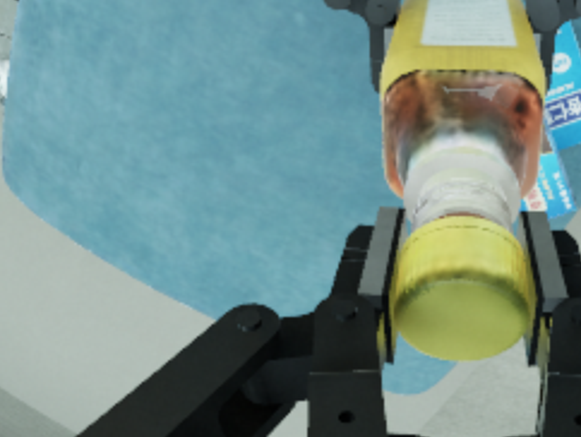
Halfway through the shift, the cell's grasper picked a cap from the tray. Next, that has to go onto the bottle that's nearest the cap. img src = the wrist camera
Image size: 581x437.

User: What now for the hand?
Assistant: It's lined up and straight, so slide it straight on.

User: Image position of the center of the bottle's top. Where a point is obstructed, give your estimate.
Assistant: (462,244)

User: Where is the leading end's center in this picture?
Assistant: (462,261)

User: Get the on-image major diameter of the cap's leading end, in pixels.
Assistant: 124 px

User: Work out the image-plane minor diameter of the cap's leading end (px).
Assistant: 88 px

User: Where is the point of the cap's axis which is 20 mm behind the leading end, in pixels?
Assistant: (461,321)

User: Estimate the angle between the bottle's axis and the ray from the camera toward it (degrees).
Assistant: 40°

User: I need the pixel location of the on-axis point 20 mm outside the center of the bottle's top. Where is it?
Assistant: (461,298)

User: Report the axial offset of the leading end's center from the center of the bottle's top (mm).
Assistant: 6.5 mm

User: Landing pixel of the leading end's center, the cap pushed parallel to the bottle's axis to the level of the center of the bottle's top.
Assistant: (462,245)
